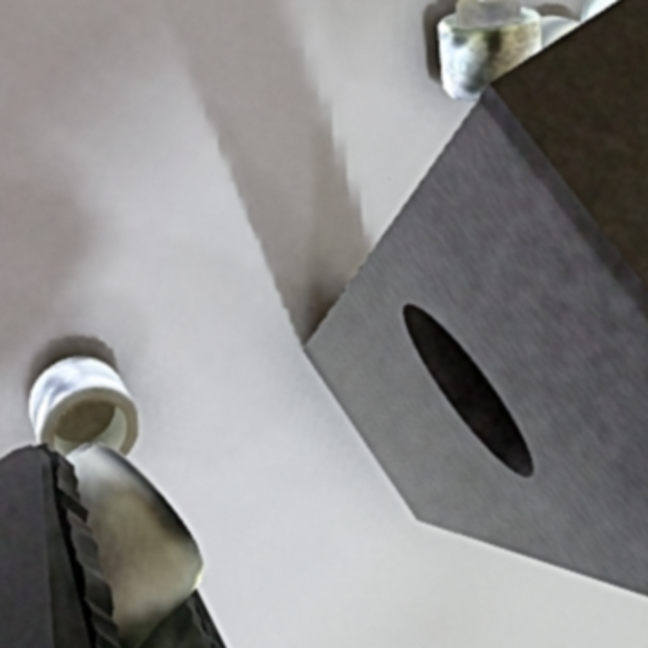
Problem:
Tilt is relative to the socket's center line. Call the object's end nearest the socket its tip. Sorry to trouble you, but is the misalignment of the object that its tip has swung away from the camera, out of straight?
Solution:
Yes
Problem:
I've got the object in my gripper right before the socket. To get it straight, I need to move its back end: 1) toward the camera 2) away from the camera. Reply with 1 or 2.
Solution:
2
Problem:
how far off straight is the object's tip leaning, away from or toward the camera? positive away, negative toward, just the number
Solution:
+12.9°
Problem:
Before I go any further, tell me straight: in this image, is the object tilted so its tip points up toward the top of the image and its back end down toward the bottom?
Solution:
Yes
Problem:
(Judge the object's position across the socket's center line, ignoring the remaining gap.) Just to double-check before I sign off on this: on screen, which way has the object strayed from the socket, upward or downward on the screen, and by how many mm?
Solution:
Upward, 6.7 mm
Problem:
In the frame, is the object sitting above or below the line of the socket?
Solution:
Above
